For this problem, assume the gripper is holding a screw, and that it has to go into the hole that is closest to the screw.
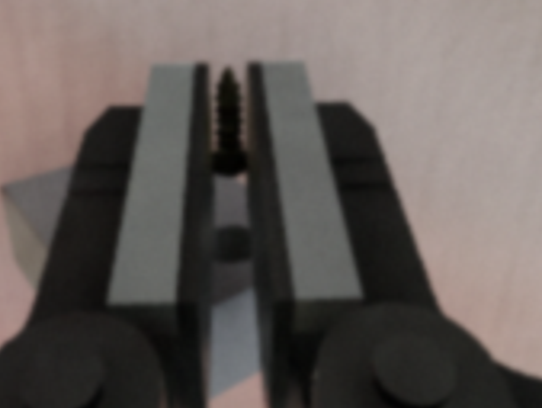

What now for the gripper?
Swing the screw's back end 4° away from the camera, pivoting on its leading end. Shift the screw 5.4 mm away from the camera. Then slide it straight in.
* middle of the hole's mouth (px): (231, 243)
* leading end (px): (229, 168)
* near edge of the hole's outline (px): (231, 263)
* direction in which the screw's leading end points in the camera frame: [0.01, 0.86, 0.51]
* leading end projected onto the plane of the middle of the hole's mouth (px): (230, 265)
